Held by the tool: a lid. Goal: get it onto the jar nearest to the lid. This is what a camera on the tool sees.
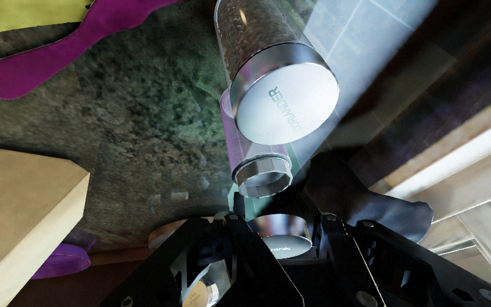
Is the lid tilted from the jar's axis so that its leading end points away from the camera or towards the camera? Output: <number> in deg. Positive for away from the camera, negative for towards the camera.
8

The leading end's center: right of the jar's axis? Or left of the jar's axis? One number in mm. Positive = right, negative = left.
-1.6

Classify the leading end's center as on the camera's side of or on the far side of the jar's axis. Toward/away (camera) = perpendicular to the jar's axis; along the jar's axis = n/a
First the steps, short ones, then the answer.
Leading end at [274, 229], jar at [265, 185]
Gap along the axis ≈ 25.0 mm
Pushed straight on, it lands at [265, 194]
Its miss has a component of 8.7 px away from the camera
Scale that way ≈ 0.61 px/mm
Offset = 8.7 / 0.61 = 14.3 mm
So: far side

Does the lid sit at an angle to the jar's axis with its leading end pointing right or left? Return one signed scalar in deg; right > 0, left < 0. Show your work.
Leading end at [274, 229]
10 mm back along its center line: [276, 244]
If it were straight, that would be at [278, 244]
The difference has a component of 2.0 px left
At about 1.59 px/mm, that's 2.0 / 1.59 = 1.3 mm
Its tail end leans asin(1.3 / 10) = 7° that way, so its leading end points right
So: 7
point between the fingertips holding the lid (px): [267, 203]
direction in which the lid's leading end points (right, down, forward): [-0.03, -0.74, 0.68]
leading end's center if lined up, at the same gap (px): [275, 222]
